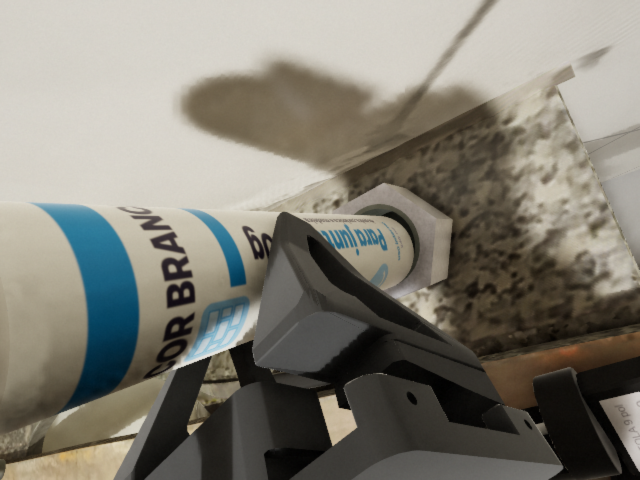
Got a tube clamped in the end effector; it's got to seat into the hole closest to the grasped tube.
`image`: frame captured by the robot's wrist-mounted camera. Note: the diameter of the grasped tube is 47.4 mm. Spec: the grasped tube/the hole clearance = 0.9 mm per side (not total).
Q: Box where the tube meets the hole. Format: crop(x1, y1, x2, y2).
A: crop(210, 110, 470, 370)
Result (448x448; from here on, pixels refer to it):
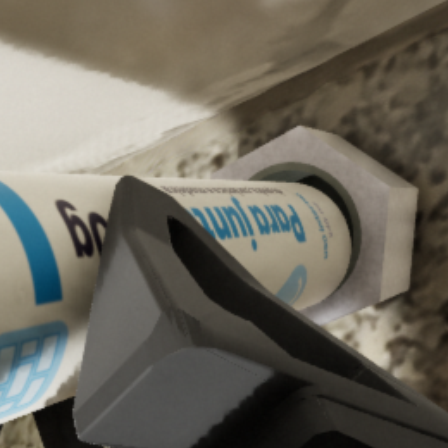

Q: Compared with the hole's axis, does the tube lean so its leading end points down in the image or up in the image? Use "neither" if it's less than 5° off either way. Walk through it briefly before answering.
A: Leading end at (289, 245)
50 mm back along its center line: (230, 255)
If it were straight, that would be at (230, 253)
The difference has a component of 1.7 px down in the image
At about 3.16 px/mm, that's 1.7 / 3.16 = 0.5 mm
Its tail end leans asin(0.5 / 50) = 1° that way, so its leading end points up in the image
So: neither
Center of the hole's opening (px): (290, 234)
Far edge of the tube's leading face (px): (233, 251)
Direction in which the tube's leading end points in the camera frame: [0.49, -0.03, 0.87]
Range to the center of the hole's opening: 28.3 cm
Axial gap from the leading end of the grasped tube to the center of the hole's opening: 4.1 mm
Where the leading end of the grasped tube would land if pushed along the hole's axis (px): (293, 245)
